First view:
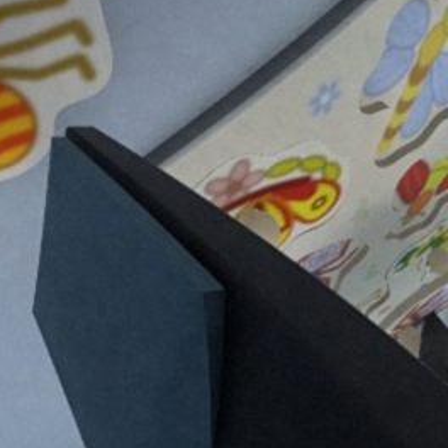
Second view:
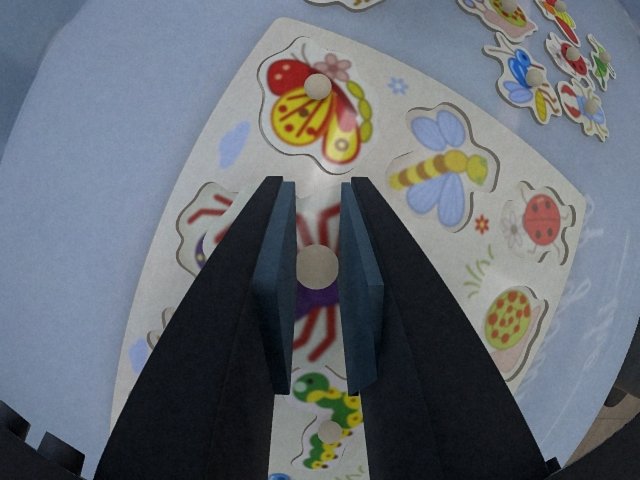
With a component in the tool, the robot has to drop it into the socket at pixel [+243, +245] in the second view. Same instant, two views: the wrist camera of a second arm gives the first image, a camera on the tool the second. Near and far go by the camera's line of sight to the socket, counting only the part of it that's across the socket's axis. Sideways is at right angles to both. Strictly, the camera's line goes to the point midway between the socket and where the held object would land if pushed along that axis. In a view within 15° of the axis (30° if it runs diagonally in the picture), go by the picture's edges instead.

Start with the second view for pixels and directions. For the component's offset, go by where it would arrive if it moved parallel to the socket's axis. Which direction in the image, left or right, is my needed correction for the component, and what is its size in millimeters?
Left, 29 mm
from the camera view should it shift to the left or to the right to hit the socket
to the left
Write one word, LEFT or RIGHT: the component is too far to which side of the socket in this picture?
RIGHT
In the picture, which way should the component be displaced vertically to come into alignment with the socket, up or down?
Up
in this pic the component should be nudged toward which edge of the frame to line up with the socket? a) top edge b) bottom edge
a
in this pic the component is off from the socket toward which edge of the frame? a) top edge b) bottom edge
b
